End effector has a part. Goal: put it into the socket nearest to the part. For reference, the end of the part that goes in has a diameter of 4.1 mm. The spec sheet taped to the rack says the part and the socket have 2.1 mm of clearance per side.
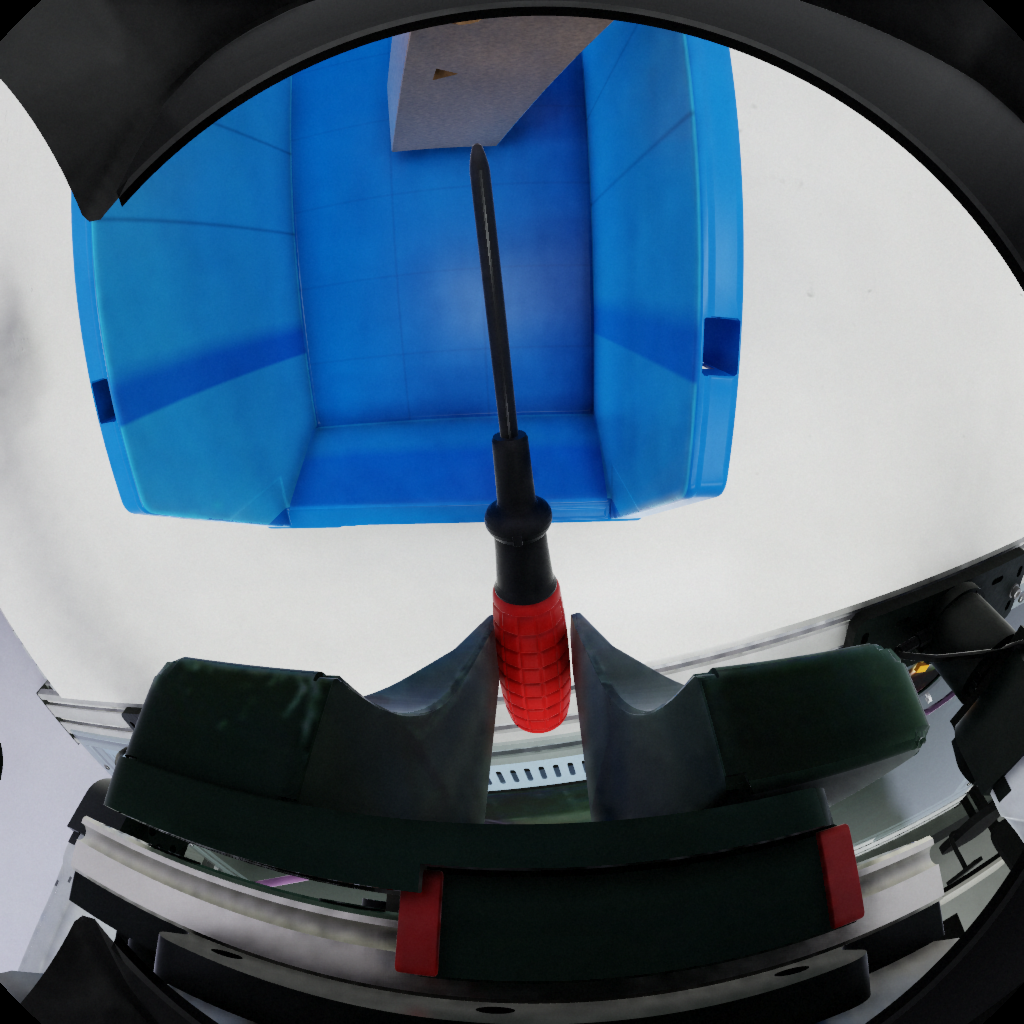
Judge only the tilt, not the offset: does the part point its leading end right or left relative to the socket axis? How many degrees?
left, 1.2°

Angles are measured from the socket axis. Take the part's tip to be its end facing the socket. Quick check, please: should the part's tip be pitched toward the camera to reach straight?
No

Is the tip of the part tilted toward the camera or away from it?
toward

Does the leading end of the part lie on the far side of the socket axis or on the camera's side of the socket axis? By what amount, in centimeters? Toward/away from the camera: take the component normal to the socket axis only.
far side, 0.7 cm

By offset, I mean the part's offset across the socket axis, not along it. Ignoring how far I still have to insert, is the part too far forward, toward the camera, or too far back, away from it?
It's too far back.
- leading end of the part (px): (476, 143)
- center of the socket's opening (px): (464, 15)
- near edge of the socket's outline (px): (463, 4)
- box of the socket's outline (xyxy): [443, 4, 485, 24]
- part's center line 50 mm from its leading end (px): (502, 373)
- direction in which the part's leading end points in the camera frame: [-0.10, -0.87, -0.48]
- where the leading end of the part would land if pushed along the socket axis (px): (466, 29)
